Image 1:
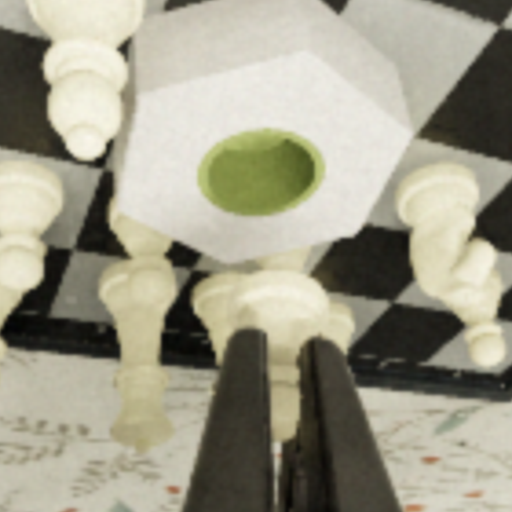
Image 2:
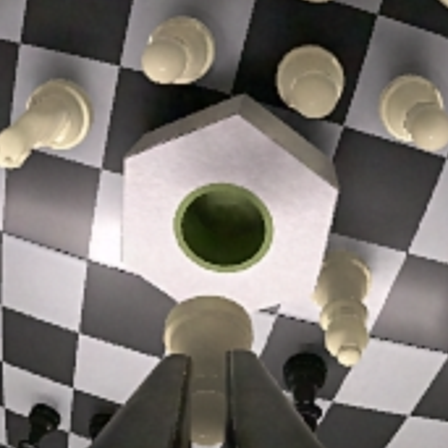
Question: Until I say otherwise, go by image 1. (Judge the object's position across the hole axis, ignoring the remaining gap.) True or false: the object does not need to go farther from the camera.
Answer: False
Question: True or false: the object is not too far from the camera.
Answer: True
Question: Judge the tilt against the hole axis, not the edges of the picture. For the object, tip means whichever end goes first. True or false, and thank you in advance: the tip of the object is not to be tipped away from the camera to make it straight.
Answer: True
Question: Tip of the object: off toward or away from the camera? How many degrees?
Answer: Away, 8°
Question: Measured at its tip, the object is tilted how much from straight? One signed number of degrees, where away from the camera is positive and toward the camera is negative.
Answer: +8°
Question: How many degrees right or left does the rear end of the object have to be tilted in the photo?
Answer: 6° right.
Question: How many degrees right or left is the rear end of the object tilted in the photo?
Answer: 6° left.
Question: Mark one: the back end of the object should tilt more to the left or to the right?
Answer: right
